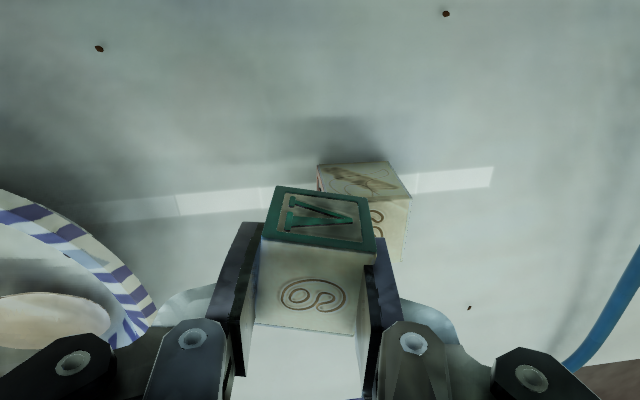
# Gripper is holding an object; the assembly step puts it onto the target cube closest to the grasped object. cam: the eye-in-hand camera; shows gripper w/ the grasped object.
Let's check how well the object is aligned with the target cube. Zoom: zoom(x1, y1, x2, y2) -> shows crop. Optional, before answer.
zoom(60, 20, 440, 400)
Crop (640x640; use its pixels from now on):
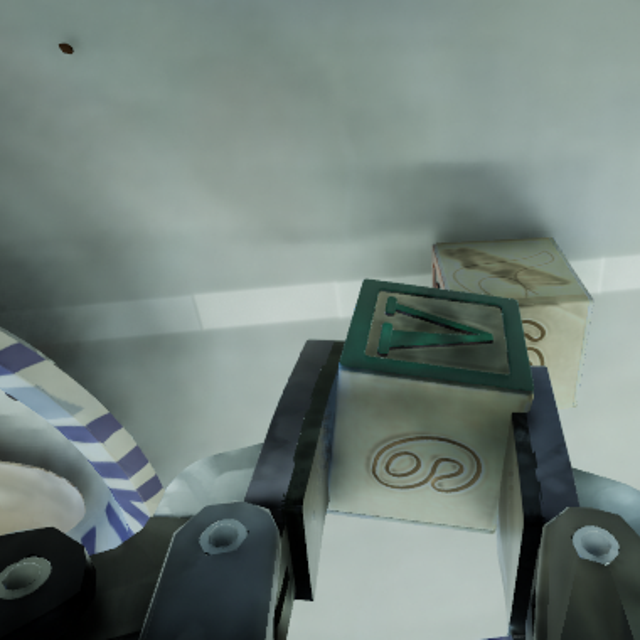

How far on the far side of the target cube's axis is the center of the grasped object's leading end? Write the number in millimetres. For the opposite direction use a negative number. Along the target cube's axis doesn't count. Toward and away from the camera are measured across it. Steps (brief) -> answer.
Leading end at x=428, y=355, target cube at x=518, y=362
Gap along the axis ≈ 4.9 mm
Pushed straight on, it lands at x=426, y=340
Its miss has a component of 45.9 px toward the camera
Scale that way ≈ 3.69 px/mm
Offset = 45.9 / 3.69 = 12.4 mm
Final answer: -12.4

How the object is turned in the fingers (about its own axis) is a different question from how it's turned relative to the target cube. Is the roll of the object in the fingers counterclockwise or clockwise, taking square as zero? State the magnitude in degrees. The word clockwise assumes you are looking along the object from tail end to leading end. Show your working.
Across its leading end, its midline runs from x=355, y=344 to x=501, y=366
Square in the fingers, that would run from x=355, y=352 to x=502, y=357
So it's rolled about 8° clockwise
Final answer: clockwise, 8 degrees

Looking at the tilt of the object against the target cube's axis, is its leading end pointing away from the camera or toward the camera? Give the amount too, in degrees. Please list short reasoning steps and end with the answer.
Leading end at x=428, y=355
20 mm back along its center line: x=423, y=417
If it were straight, that would be at x=441, y=425
The difference has a component of 11.3 px toward the camera
At about 4.25 px/mm, that's 11.3 / 4.25 = 2.7 mm
Its tail end leans asin(2.7 / 20) = 8° that way, so its leading end points away from the camera
Final answer: away, 8 degrees

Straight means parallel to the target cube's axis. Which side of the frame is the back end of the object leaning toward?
Left

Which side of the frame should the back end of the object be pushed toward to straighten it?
Right

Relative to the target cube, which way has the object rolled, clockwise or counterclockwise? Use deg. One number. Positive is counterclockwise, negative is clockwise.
-9

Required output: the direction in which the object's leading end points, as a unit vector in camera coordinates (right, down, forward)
[0.03, -0.46, 0.89]

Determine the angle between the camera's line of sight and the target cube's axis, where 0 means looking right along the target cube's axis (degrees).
41 degrees

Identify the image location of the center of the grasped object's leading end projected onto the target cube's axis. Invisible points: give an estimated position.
x=523, y=377
